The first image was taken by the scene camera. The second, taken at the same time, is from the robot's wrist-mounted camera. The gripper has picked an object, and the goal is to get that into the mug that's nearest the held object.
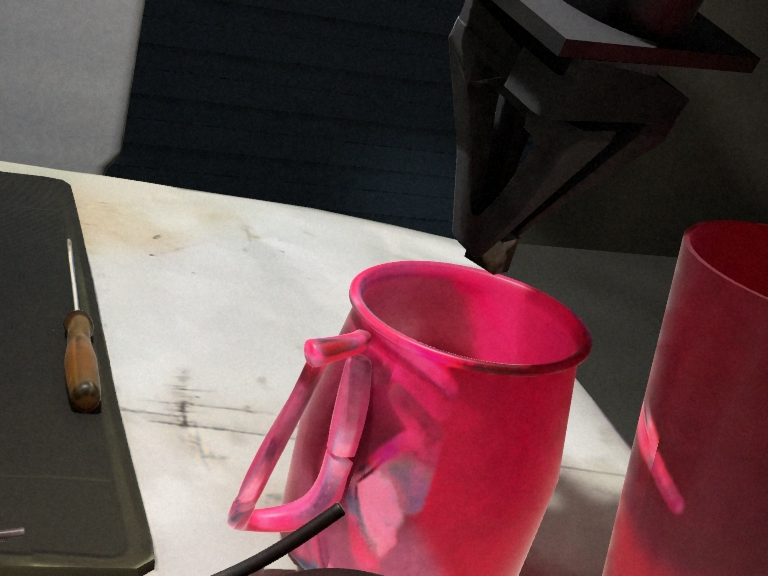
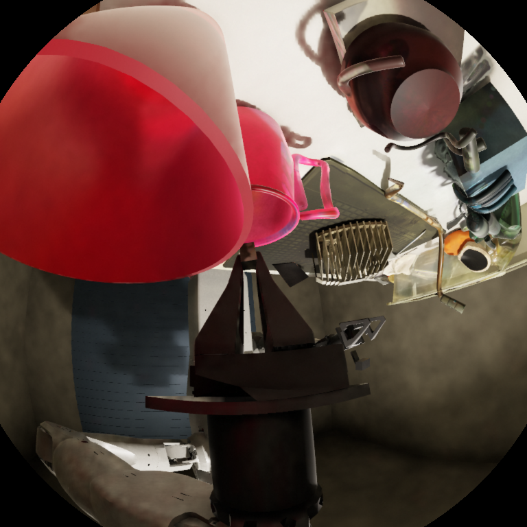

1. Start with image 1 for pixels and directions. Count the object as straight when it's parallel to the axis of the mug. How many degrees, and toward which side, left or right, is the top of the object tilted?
3 degrees, right

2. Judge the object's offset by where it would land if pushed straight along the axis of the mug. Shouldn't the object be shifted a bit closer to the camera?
No

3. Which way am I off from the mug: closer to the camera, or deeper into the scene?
Closer to the camera.

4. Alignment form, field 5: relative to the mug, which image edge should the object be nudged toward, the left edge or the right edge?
Left edge

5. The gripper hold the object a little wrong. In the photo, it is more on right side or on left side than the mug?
Right side

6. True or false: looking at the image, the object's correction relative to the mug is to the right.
False

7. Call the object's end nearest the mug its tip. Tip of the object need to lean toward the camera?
Yes

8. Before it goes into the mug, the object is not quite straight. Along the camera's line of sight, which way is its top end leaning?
Toward the camera

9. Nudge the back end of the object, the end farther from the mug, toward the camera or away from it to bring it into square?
Away from it
